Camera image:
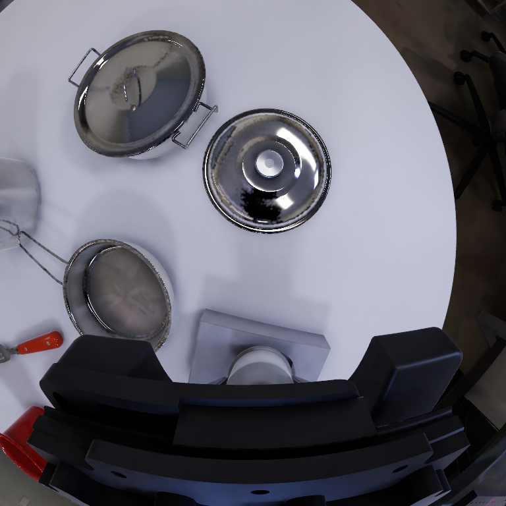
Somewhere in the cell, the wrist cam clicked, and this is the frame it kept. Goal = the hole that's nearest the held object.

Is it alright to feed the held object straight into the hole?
Not yet. Swing the held object's back end 24.5° farther from the camera, pivoting on its leading end. Move the held object 3.9 mm right and 7.8 mm farther from the camera. Then push it straight in.
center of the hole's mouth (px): [265, 375]
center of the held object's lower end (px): [259, 377]
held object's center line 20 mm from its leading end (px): [260, 383]
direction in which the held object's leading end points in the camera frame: [0.01, 0.26, 0.96]
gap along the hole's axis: 12.4 mm
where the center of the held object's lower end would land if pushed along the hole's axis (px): [259, 368]
